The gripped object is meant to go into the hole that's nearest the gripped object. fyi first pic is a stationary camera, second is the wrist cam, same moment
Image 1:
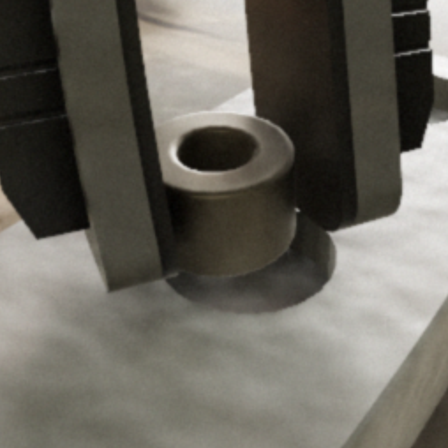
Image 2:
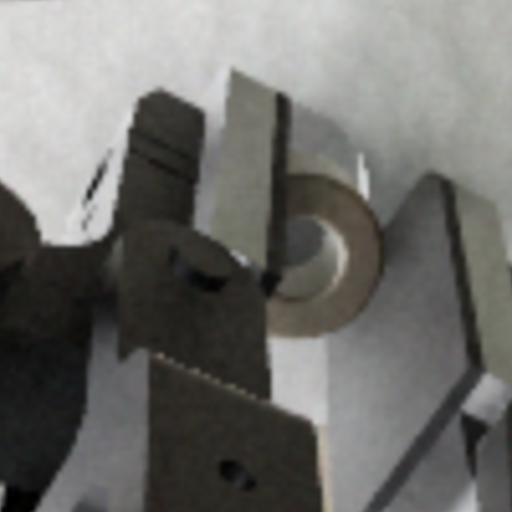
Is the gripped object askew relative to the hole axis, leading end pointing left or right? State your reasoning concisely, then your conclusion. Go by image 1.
Leading end at [219, 228]
10 mm back along its center line: [214, 153]
If it were straight, that would be at [217, 152]
The difference has a component of 2.8 px left
At about 9.54 px/mm, that's 2.8 / 9.54 = 0.3 mm
Its rear end leans asin(0.3 / 10) = 2° that way, so its leading end points right
Answer: right
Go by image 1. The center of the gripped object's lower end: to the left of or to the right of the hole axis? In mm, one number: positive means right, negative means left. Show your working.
Leading end at [219, 228], hole at [246, 251]
Gap along the axis ≈ 2.9 mm
Pushed straight in, it lands at [220, 248]
Its miss has a component of 25.5 px left
Scale that way ≈ 8.8 px/mm
Offset = 25.5 / 8.8 = 2.9 mm
Answer: -2.9
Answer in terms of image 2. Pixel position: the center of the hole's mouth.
[269, 198]
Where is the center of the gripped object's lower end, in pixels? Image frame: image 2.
[286, 229]
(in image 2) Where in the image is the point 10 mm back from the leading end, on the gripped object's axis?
[299, 257]
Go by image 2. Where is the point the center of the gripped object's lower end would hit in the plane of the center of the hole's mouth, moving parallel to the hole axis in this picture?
[283, 222]
